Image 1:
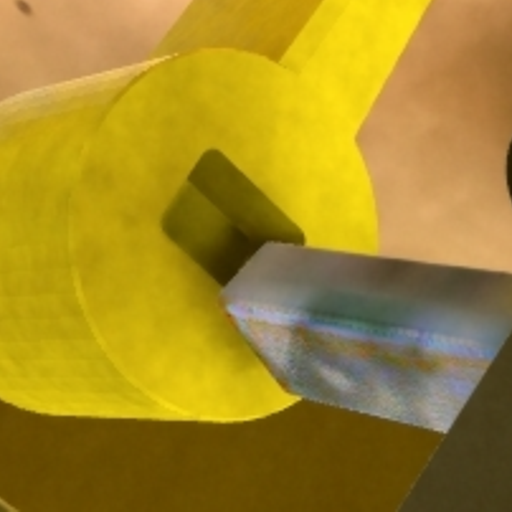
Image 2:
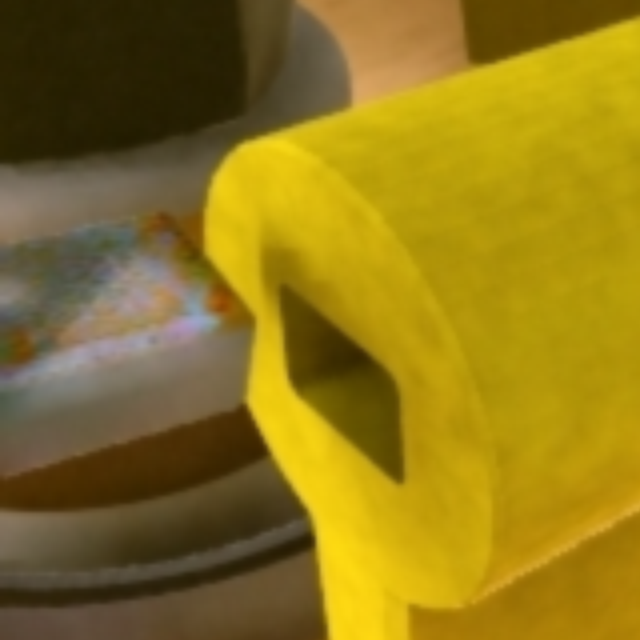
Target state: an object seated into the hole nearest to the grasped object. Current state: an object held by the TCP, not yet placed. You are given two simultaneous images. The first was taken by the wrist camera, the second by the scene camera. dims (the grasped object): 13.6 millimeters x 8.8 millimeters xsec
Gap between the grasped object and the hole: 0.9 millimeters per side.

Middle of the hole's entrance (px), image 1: (235, 231)
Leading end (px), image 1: (275, 317)
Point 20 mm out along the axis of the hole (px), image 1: (358, 219)
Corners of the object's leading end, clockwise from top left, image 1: (265, 235), (339, 333), (284, 398), (207, 300)
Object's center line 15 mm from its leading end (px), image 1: (367, 334)
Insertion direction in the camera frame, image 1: [-0.62, 0.13, 0.77]
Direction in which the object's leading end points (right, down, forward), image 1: [-0.60, 0.01, 0.80]
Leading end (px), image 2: (212, 305)
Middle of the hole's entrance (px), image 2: (340, 383)
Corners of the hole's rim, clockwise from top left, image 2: (276, 275), (398, 379), (405, 492), (288, 387)
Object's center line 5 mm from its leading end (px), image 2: (135, 324)
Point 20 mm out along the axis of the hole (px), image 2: (41, 512)
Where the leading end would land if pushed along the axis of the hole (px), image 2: (289, 276)
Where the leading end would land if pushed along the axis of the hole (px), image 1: (243, 318)
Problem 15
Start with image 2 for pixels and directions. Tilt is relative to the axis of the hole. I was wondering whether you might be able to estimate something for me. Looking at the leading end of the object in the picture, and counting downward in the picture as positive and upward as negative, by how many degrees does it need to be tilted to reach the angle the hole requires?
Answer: -7°
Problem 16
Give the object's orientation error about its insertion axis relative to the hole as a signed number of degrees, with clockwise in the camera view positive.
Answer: 8°
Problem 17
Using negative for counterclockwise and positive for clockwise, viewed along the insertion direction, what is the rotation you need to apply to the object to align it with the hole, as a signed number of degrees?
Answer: -8°
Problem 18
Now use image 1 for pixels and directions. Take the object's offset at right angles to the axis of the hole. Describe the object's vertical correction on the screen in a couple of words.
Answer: Move it up
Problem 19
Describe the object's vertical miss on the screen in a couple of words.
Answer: Too far down
